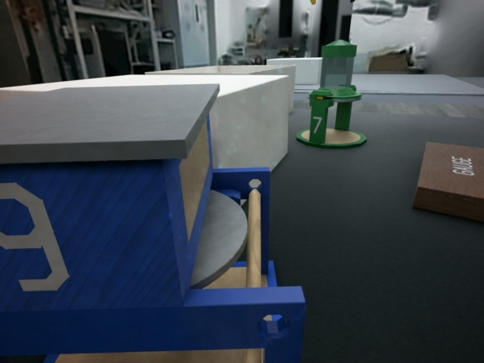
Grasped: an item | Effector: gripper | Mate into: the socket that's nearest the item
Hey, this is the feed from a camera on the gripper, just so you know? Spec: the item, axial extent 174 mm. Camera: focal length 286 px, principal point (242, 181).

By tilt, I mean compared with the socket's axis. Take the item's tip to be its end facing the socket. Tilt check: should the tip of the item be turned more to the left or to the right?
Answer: left
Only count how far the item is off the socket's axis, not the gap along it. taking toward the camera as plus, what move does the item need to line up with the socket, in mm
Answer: +2.7 mm
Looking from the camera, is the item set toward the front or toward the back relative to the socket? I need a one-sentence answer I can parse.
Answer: It is set toward the back.
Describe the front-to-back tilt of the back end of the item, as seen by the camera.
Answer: Leaning away from the camera
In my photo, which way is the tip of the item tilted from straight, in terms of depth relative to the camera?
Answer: Toward the camera
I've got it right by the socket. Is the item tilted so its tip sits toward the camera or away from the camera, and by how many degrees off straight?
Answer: Tip toward the camera, 14°
